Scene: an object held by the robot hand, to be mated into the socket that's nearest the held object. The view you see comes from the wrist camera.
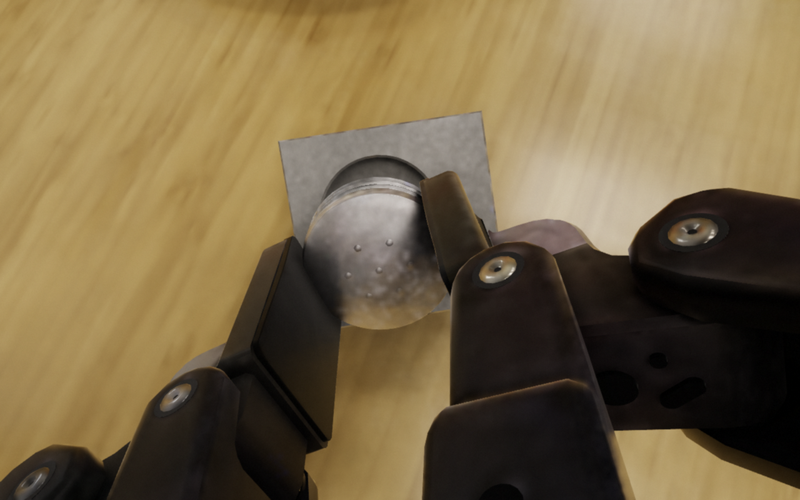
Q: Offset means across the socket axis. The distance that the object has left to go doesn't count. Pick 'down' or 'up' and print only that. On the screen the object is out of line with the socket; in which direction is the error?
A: down

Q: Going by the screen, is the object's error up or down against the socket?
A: The error is down on the screen.

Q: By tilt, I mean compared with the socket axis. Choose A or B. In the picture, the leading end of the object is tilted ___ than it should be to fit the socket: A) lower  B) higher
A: B

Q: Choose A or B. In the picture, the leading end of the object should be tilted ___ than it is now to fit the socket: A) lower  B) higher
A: A

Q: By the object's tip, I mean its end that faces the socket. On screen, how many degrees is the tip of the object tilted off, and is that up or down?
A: 20°, up
